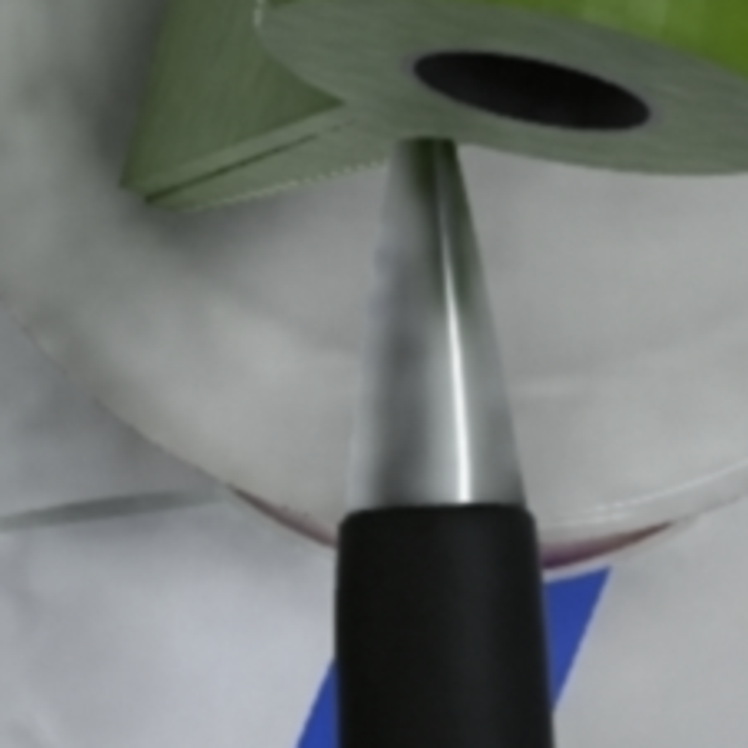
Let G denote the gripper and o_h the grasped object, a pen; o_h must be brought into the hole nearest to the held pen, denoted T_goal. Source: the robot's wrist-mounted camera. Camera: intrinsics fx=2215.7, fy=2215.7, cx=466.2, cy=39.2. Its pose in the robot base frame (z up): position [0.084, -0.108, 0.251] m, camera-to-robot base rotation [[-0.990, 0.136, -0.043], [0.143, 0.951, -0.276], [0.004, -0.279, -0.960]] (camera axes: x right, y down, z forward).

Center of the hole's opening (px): [531, 92]
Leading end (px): [423, 144]
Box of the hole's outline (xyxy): [414, 51, 650, 130]
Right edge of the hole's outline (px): [650, 118]
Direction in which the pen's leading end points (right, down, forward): [-0.04, -0.96, 0.27]
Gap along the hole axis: 1.5 mm
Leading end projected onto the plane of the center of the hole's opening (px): [429, 116]
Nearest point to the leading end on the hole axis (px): [525, 122]

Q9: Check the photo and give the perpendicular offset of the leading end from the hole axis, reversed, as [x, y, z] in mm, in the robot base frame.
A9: [-4.9, 1.8, 9.1]

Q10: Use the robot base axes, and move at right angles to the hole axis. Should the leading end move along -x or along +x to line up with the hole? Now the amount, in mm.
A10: -x, 4.9 mm

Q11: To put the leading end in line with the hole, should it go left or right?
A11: Right

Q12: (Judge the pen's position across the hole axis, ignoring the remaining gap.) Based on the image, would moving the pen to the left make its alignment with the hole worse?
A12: Yes

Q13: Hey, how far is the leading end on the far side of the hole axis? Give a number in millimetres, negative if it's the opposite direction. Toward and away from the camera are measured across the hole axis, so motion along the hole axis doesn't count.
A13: 9.3

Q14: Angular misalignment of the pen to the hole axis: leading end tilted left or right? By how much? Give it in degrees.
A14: Left, 14°

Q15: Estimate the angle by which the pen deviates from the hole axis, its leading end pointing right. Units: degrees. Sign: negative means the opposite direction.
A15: -14

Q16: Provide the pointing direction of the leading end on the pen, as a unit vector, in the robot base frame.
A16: [-0.10, -0.99, 0.01]

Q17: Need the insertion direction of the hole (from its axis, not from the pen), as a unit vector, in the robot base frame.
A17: [-0.34, -0.94, 0.00]
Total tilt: 14°
